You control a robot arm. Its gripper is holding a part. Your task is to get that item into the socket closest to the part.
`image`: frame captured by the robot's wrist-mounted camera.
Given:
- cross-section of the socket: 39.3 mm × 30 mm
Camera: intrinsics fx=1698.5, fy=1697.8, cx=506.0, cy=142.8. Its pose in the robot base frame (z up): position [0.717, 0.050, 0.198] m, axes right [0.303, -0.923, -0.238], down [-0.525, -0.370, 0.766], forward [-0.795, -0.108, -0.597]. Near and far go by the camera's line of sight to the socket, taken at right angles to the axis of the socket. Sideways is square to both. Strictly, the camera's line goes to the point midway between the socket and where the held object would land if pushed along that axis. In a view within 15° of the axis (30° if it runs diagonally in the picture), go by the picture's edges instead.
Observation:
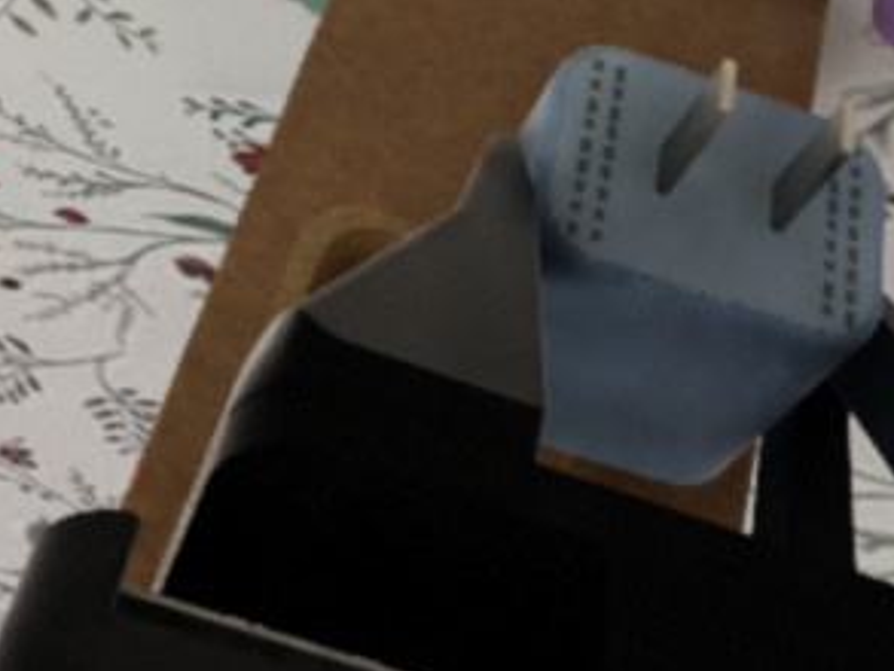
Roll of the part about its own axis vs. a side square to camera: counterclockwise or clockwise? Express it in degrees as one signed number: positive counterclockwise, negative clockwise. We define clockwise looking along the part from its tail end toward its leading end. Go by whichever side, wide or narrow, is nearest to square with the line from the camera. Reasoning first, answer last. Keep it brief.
Across its leading end, its midline runs from (438, 305) to (732, 395)
Square to the camera, that would run from (466, 250) to (711, 454)
So it's rolled about 27° counterclockwise
Answer: 27

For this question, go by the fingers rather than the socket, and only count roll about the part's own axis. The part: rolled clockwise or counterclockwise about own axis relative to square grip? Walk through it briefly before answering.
Across its leading end, its midline runs from (438, 305) to (732, 395)
Square in the fingers, that would run from (439, 299) to (731, 401)
So it's rolled about 2° counterclockwise
Answer: Counterclockwise

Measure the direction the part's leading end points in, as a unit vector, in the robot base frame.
[-1.00, 0.01, 0.01]

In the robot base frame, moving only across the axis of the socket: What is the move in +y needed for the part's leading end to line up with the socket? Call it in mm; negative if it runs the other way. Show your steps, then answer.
Move right ≈ -14.1 mm, along [0.00, -0.95, 0.30]
Move away from the camera ≈ -1.8 mm, along [0.00, -0.30, -0.95]
y: -14.1 × -0.95 + -1.8 × -0.3 = 13.9 mm
Answer: 13.9

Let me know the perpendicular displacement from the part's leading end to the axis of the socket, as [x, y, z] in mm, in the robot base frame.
[0.0, 14.0, -2.5]

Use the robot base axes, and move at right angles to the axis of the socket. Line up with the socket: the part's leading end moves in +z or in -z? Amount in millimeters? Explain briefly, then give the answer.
Move right ≈ -14.1 mm, along [0.00, -0.95, 0.30]
Move away from the camera ≈ -1.8 mm, along [0.00, -0.30, -0.95]
z: -14.1 × 0.3 + -1.8 × -0.95 = -2.5 mm
Answer: 2.5 mm -z

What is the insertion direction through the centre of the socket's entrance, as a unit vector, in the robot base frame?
[-1.00, 0.00, 0.00]

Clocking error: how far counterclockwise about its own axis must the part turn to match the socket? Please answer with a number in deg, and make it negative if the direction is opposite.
-5

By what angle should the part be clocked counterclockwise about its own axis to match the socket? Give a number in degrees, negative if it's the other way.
-5

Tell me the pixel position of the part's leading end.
(587, 351)

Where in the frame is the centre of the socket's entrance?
(444, 357)

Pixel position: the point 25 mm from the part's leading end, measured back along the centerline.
(668, 253)

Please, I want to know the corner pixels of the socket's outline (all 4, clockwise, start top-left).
(335, 211), (605, 314), (559, 512), (265, 404)

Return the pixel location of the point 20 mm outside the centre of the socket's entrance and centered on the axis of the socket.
(489, 286)

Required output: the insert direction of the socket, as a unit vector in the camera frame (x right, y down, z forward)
[-0.30, 0.53, 0.80]

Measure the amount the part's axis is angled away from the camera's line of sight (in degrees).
34

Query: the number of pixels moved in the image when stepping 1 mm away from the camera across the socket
6.7

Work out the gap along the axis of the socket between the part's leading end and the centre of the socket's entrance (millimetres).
18.5

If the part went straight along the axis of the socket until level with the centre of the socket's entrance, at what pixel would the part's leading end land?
(539, 411)

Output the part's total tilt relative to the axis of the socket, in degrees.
1
